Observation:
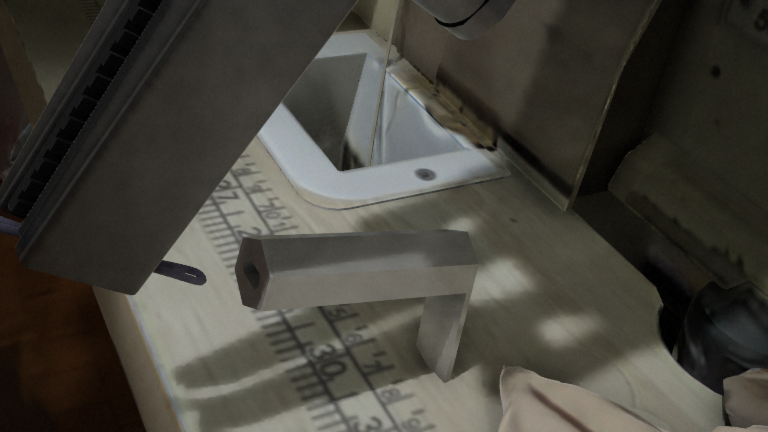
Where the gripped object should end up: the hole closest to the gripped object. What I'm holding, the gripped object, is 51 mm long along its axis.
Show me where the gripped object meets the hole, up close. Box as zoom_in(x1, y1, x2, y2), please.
zoom_in(120, 190, 280, 350)
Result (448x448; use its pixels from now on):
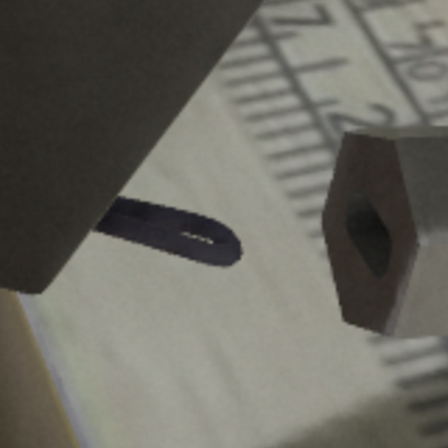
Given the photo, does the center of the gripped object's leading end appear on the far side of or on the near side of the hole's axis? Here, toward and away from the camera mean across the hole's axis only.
Far side
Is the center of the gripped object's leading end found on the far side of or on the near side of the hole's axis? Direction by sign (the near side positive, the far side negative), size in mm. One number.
-3
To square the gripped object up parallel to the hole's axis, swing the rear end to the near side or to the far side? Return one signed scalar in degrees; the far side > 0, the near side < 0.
14.4
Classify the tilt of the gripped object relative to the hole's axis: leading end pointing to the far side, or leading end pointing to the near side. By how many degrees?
14.4° to the far side
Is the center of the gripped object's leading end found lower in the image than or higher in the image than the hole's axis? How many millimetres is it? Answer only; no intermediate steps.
0 mm
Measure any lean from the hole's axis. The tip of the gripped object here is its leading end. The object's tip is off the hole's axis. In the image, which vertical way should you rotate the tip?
Up
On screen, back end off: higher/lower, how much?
Higher, 15.2°
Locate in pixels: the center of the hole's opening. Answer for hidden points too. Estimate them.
[368, 232]
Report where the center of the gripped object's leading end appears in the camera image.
[239, 248]
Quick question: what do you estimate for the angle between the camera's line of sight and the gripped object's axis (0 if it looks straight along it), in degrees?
54.4
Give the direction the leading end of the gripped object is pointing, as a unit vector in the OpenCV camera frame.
[0.65, 0.26, 0.71]
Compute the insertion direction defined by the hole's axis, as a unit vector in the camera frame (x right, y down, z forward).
[0.82, -0.02, 0.57]
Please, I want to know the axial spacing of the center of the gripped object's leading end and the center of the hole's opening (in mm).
8
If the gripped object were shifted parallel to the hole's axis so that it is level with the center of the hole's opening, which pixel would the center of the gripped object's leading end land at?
[352, 240]
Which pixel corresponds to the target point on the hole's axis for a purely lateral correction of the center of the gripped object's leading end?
[254, 239]
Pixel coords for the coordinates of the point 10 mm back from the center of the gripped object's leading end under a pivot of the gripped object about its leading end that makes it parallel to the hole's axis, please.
[97, 257]
